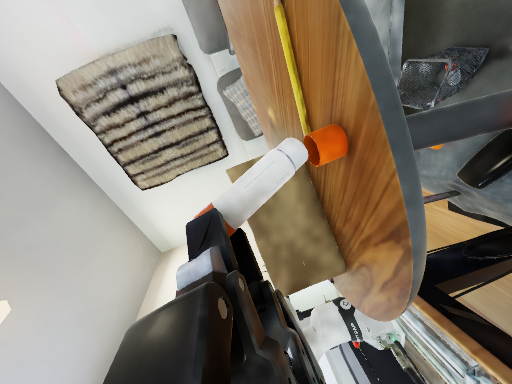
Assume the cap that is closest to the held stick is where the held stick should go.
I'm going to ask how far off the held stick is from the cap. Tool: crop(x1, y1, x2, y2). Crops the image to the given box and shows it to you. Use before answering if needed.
crop(180, 90, 330, 240)
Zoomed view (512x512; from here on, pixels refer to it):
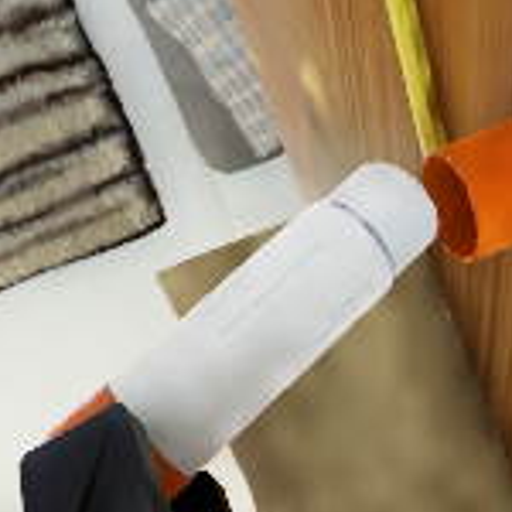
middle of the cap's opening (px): (449, 207)
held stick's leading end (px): (402, 199)
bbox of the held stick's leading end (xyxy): [366, 159, 440, 236]
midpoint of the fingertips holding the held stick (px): (133, 470)
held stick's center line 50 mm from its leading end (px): (253, 339)
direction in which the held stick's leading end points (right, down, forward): [0.71, -0.68, 0.16]
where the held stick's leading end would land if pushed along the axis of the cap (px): (436, 185)
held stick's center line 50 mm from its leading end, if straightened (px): (210, 277)
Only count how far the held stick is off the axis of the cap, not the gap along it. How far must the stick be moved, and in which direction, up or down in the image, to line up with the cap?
6.1 mm down
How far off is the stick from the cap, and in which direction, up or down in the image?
6.1 mm up
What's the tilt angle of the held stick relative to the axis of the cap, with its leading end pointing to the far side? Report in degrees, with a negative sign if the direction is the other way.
+13
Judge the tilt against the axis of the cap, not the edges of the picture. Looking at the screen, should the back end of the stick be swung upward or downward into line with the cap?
upward
